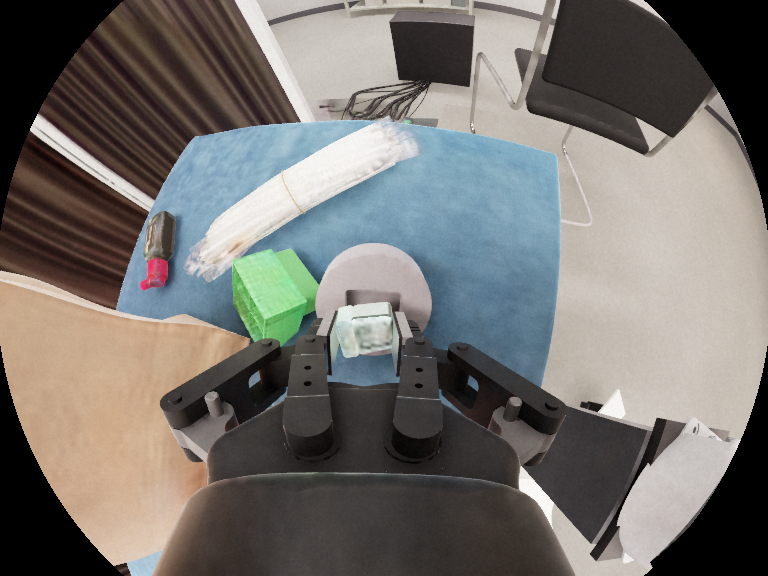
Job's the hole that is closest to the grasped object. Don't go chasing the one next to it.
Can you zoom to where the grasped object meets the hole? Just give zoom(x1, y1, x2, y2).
zoom(290, 250, 420, 380)
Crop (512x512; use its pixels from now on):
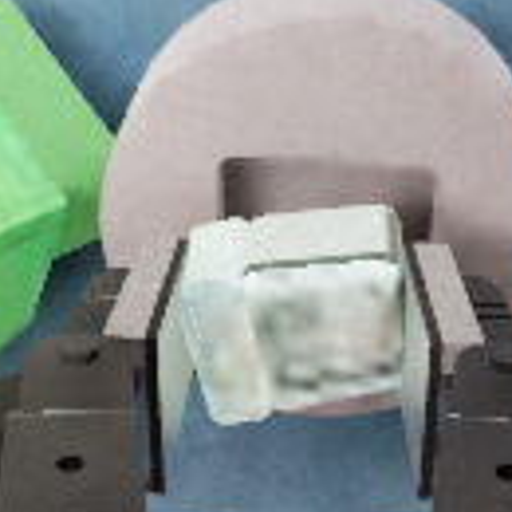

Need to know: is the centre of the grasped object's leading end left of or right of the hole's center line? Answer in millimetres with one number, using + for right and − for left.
-4.4

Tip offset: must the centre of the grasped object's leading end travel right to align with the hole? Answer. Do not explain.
yes

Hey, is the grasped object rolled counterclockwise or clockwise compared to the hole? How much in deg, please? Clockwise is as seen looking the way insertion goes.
counterclockwise, 11°

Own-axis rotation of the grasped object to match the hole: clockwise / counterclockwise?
clockwise

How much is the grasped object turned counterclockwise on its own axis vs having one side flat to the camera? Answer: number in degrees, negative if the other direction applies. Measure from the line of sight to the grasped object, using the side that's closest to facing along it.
11

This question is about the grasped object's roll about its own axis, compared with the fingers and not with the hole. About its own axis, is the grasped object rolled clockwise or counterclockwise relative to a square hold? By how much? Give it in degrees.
counterclockwise, 12°
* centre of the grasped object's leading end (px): [302, 277]
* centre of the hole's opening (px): [329, 237]
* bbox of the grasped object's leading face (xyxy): [189, 201, 406, 354]
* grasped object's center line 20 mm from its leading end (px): [302, 343]
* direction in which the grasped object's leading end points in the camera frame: [-0.05, -0.36, 0.93]
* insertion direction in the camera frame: [-0.04, -0.42, 0.91]
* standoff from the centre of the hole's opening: 12.5 mm
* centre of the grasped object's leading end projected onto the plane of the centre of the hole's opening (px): [303, 237]
